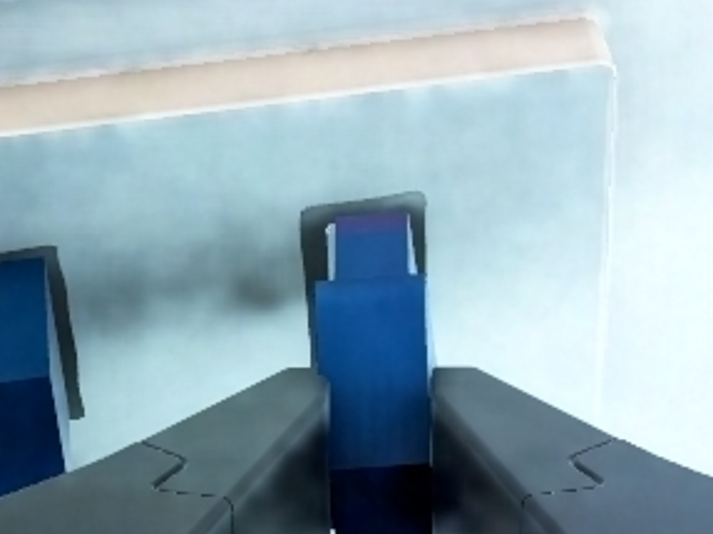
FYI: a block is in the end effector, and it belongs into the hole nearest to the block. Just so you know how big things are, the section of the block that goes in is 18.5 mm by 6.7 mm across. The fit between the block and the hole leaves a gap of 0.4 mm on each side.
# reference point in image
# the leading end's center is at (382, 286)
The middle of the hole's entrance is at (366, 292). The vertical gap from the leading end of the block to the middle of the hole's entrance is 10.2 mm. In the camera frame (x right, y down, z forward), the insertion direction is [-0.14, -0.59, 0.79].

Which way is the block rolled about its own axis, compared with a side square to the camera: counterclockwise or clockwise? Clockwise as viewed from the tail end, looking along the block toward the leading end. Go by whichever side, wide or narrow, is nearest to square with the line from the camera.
Counterclockwise

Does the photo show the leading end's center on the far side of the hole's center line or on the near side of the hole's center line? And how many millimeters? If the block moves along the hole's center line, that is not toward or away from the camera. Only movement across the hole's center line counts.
Near side, 10 mm

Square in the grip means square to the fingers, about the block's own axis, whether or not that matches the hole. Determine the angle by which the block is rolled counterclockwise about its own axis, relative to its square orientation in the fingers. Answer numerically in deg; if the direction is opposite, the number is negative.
6

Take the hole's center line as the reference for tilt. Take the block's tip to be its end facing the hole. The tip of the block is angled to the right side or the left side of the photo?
It is angled to the right side.

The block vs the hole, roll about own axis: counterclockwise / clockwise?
Counterclockwise

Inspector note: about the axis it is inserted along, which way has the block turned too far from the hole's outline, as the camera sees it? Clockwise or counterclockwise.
counterclockwise
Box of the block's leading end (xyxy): [335, 211, 427, 356]
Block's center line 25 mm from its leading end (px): (382, 494)
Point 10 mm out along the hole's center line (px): (382, 362)
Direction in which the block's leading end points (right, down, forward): [0.02, -0.63, 0.78]
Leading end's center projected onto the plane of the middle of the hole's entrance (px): (366, 215)
